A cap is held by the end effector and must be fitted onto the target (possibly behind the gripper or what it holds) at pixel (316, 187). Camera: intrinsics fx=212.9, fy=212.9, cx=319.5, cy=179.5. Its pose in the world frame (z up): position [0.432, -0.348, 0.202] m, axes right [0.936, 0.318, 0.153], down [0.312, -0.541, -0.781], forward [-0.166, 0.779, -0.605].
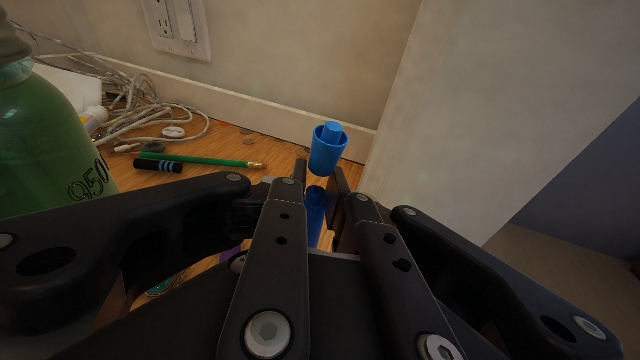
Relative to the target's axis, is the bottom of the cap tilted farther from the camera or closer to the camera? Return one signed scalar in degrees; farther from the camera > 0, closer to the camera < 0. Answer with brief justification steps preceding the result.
Bottom at (320, 167)
20 mm back along its center line: (329, 138)
If it were straight, that would be at (326, 135)
The difference has a component of 2.2 px closer to the camera
At about 0.89 px/mm, that's 2.2 / 0.89 = 2.5 mm
Its back end leans asin(2.5 / 20) = 7° that way, so its bottom points farther from the camera
Answer: 7
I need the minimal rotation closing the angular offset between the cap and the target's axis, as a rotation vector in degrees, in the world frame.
[-6, -7, 0]
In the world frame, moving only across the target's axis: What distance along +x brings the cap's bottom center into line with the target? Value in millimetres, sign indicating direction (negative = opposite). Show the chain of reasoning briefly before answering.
Move right ≈ 0.0 mm, along [0.98, 0.22, 0.00]
Move farther from the camera ≈ 0.4 mm, along [-0.22, 0.98, 0.00]
x: 0.0 × 0.98 + 0.4 × -0.22 = -0.1 mm
Answer: -0.1
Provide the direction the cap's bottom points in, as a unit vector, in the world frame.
[-0.12, 0.10, -0.99]
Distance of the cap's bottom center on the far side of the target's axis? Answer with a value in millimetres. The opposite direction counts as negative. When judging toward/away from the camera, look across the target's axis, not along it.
-0.4
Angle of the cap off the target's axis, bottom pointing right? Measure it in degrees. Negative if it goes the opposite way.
-6
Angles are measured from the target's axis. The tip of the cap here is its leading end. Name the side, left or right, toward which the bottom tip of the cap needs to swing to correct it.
right
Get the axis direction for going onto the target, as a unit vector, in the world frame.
[0.00, 0.00, -1.00]
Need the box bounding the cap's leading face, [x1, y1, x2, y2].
[307, 159, 333, 177]
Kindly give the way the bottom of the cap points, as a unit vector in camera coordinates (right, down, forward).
[-0.23, 0.68, 0.69]
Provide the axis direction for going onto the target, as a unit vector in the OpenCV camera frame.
[-0.15, 0.78, 0.61]
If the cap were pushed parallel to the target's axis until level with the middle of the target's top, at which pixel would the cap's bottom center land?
(316, 187)
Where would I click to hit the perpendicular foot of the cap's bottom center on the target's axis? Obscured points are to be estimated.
(320, 167)
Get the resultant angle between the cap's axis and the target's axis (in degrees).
9
